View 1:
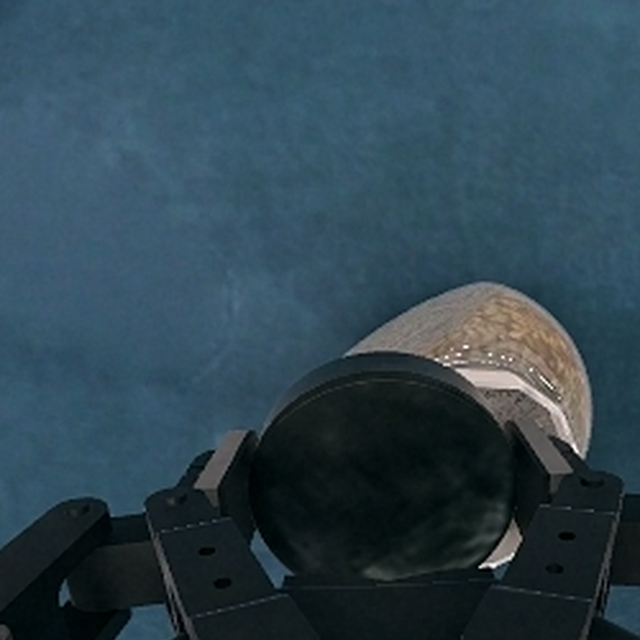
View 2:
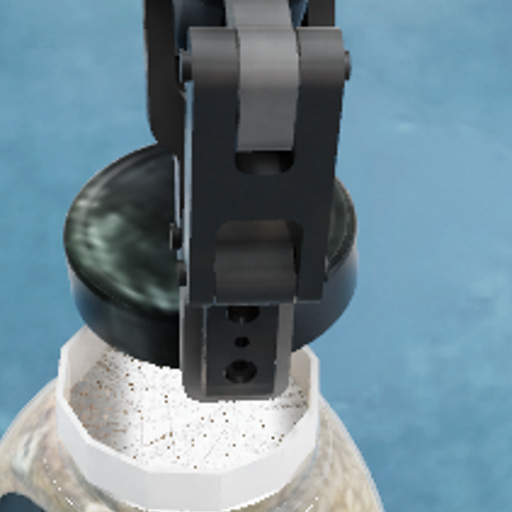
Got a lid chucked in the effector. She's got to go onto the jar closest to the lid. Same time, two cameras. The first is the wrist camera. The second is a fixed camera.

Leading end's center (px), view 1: (382, 470)
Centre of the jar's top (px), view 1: (480, 481)
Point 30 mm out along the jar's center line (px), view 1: (506, 537)
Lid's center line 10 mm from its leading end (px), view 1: (383, 490)
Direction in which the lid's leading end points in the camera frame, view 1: [-0.01, -0.28, 0.96]
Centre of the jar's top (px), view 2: (188, 377)
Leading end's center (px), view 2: (215, 273)
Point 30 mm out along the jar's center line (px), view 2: (189, 271)
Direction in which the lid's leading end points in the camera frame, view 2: [-0.01, 0.68, 0.74]
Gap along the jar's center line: 0.58 cm
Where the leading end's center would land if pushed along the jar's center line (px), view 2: (215, 292)
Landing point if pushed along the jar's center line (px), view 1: (381, 461)

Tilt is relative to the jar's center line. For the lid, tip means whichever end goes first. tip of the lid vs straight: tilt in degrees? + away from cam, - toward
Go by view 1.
-5°

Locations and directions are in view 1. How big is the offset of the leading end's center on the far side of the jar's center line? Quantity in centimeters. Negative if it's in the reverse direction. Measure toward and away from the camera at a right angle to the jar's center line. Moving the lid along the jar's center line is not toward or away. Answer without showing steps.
-1.44

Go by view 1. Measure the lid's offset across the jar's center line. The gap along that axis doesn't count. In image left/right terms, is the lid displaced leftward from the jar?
Yes

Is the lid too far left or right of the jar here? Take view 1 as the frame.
left

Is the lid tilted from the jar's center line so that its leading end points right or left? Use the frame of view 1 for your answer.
Right

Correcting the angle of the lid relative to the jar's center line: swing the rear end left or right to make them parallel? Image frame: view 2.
Right

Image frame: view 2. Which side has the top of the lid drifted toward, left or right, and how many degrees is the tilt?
Left, 5°
